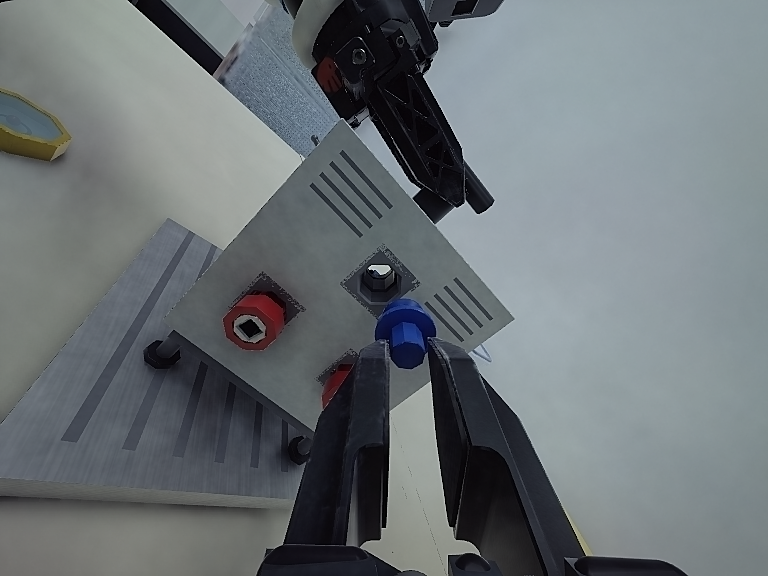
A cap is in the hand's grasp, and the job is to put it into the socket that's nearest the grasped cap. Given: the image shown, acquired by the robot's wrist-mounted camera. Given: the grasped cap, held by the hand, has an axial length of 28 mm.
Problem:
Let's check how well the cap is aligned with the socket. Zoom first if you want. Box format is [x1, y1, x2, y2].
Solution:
[320, 240, 470, 390]
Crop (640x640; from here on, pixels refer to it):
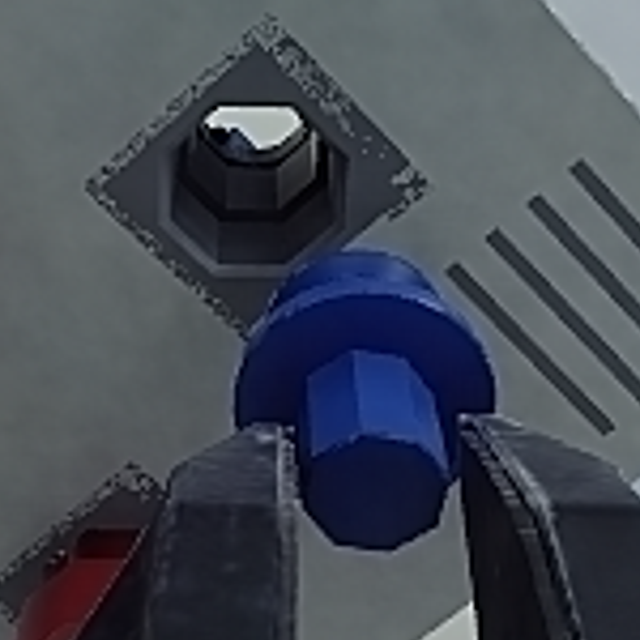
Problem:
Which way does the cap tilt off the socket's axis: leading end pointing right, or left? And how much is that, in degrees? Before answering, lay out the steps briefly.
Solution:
Leading end at [354, 323]
20 mm back along its center line: [368, 437]
If it were straight, that would be at [372, 431]
The difference has a component of 4.4 px left
At about 12.01 px/mm, that's 4.4 / 12.01 = 0.4 mm
Its back end leans asin(0.4 / 20) = 1° that way, so its leading end points right
Answer: Right, 1°
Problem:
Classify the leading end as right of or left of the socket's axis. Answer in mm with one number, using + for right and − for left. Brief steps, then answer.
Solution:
Leading end at [354, 323], socket at [252, 189]
Gap along the axis ≈ 19.2 mm
Pushed straight in, it lands at [341, 247]
Its miss has a component of 83.5 px right
Scale that way ≈ 8.91 px/mm
Offset = 83.5 / 8.91 = 9.4 mm
Answer: 9.4
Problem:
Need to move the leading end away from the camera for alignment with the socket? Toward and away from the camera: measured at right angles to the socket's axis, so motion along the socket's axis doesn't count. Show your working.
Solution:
Leading end at [354, 323], socket at [252, 189]
Gap along the axis ≈ 19.2 mm
Pushed straight in, it lands at [341, 247]
Its miss has a component of 65.7 px away from the camera
Scale that way ≈ 8.28 px/mm
Offset = 65.7 / 8.28 = 7.9 mm
Answer: No
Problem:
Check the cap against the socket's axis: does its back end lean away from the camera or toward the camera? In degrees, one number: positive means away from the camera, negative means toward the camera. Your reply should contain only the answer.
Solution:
2
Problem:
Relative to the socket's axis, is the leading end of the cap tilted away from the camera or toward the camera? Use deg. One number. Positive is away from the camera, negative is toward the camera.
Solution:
-2
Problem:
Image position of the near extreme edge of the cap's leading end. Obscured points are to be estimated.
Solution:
[348, 244]
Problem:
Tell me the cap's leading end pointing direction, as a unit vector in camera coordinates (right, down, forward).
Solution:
[0.00, -0.38, 0.92]
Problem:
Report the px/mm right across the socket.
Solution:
9.0
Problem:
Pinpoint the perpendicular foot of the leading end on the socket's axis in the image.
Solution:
[252, 258]
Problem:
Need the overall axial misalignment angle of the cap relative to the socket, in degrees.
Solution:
2°
